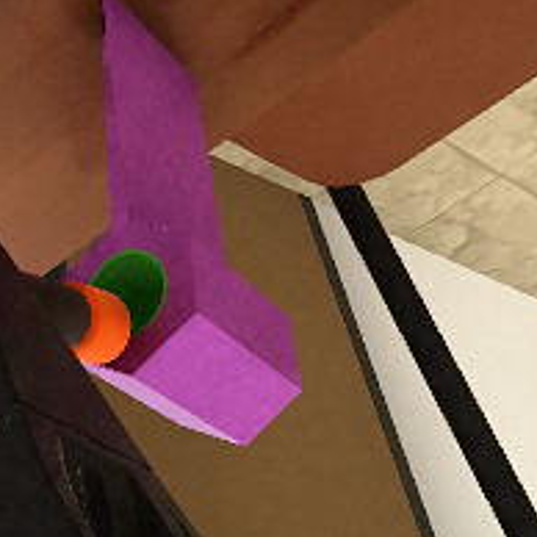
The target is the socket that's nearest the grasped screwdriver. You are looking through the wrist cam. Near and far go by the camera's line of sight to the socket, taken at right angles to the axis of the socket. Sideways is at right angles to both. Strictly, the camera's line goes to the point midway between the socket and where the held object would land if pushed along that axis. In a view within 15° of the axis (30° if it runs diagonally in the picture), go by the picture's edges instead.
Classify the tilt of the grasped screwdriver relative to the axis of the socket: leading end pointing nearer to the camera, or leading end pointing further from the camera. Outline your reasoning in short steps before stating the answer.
Leading end at (101, 328)
10 mm back along its center line: (70, 320)
If it were straight, that would be at (66, 305)
The difference has a component of 10.0 px nearer to the camera
At about 5.01 px/mm, that's 10.0 / 5.01 = 2.0 mm
Its back end leans asin(2.0 / 10) = 12° that way, so its leading end points further from the camera
Answer: further
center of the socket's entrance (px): (125, 294)
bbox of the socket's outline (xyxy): [88, 253, 163, 335]
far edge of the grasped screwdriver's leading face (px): (74, 310)
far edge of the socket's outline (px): (97, 275)
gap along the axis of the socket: 3.4 mm
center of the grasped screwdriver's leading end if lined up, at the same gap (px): (114, 286)
